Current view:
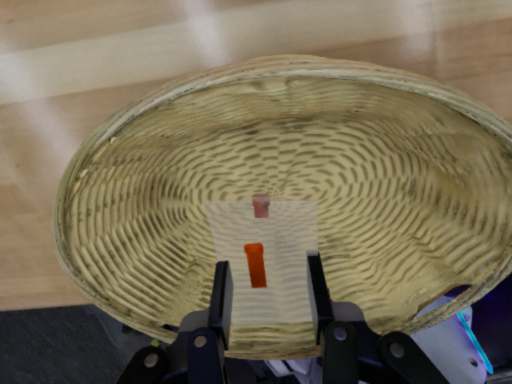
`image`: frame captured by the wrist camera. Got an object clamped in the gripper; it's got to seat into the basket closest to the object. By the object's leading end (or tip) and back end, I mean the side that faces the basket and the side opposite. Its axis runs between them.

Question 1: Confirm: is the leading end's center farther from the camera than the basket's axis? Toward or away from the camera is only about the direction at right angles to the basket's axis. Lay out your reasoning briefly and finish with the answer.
Leading end at [268, 269], basket at [276, 246]
Gap along the axis ≈ 3.9 mm
Pushed straight in, it lands at [268, 264]
Its miss has a component of 18.3 px farther from the camera
Scale that way ≈ 1.52 px/mm
Offset = 18.3 / 1.52 = 12.0 mm
Final answer: yes

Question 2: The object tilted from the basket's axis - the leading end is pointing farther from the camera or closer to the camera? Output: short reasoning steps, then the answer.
If it were straight, the object would be seen about 43° from end-on
It's seen about 48° from end-on
Its back end leans 48 - 43 = 5° farther from the camera, so its leading end points closer to the camera
Final answer: closer

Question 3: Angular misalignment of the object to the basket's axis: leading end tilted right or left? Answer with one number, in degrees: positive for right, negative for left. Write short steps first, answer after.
Leading end at [268, 269]
10 mm back along its center line: [268, 285]
If it were straight, that would be at [268, 284]
The difference has a component of 0.2 px right
At about 2.08 px/mm, that's 0.2 / 2.08 = 0.1 mm
Its back end leans asin(0.1 / 10) = 1° that way, so its leading end points left
Final answer: -1
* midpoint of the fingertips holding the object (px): [268, 266]
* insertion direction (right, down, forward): [0.05, -0.49, 0.87]
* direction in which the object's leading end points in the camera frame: [0.04, -0.56, 0.83]
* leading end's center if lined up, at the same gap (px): [276, 251]
